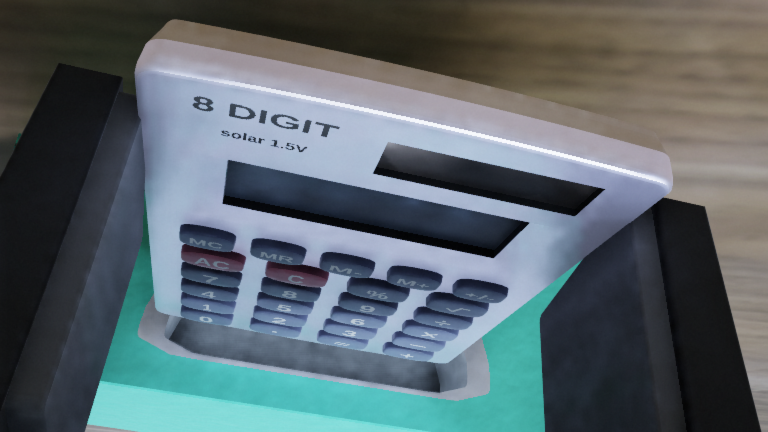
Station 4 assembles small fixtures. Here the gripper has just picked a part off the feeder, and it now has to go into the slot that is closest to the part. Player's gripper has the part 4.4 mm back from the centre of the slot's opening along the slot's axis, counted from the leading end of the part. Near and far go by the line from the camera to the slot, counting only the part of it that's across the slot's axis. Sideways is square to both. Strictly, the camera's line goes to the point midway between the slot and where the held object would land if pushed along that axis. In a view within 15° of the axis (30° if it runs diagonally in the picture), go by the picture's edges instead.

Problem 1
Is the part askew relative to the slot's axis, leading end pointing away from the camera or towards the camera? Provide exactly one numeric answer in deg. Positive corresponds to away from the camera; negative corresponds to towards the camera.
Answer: 3.3

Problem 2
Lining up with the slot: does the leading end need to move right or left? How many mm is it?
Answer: 4.3 mm right

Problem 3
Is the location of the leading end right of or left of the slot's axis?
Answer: Left

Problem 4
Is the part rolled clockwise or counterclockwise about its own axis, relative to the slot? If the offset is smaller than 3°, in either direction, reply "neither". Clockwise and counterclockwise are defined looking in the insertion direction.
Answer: neither

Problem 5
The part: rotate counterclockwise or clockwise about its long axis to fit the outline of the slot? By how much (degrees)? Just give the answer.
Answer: 1.0° counterclockwise
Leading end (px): (306,325)
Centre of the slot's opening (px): (322,342)
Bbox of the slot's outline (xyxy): [164, 289, 467, 390]
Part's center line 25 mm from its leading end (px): (326,285)
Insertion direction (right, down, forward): [-0.24, 0.41, 0.88]
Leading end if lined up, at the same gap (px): (326,335)
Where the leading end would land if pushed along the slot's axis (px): (302,332)
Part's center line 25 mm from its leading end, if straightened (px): (331,278)
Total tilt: 3.3°
